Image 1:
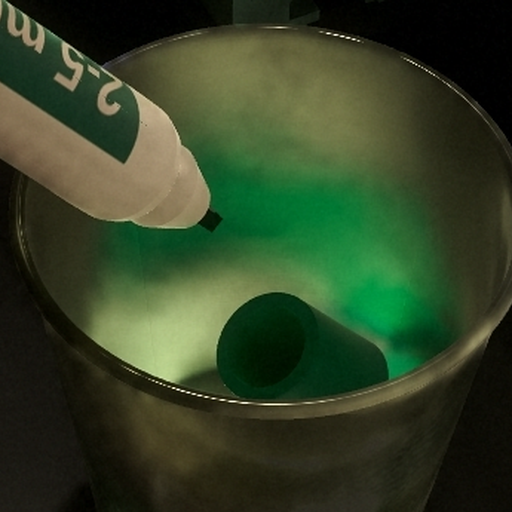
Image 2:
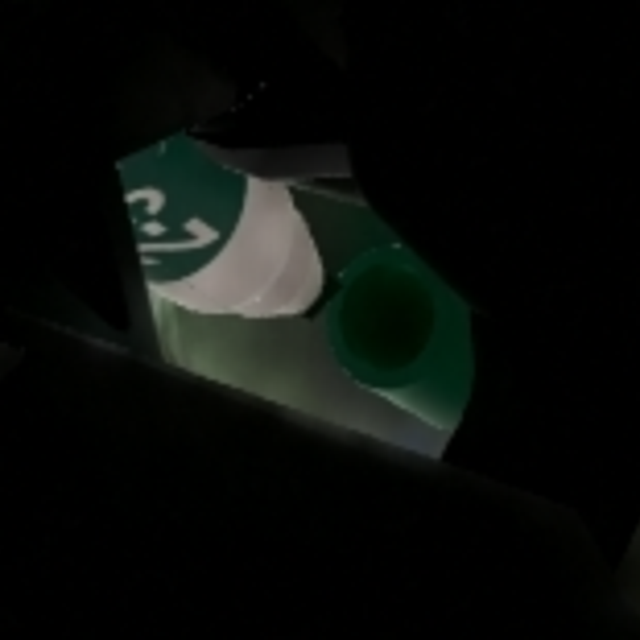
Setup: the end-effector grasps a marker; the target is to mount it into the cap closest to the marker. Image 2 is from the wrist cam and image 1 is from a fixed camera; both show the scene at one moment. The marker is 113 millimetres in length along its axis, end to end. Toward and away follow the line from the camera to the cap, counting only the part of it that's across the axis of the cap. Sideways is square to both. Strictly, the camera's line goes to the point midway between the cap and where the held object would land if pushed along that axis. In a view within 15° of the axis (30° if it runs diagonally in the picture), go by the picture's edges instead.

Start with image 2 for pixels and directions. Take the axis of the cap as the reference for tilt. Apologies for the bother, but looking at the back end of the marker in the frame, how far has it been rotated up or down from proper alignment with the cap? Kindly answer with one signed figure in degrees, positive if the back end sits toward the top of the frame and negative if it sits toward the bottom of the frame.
+4°
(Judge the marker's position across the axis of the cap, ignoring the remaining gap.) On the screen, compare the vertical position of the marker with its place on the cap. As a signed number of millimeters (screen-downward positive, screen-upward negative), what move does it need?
-1 mm
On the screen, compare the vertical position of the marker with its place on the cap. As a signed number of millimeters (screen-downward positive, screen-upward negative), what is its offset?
+1 mm
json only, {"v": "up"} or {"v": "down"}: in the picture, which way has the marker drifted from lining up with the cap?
{"v": "down"}
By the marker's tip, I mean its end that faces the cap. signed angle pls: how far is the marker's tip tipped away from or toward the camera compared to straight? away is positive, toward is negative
-2°
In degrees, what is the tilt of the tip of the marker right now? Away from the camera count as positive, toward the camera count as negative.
-2°
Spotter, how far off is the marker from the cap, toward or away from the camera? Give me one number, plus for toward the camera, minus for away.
+10 mm
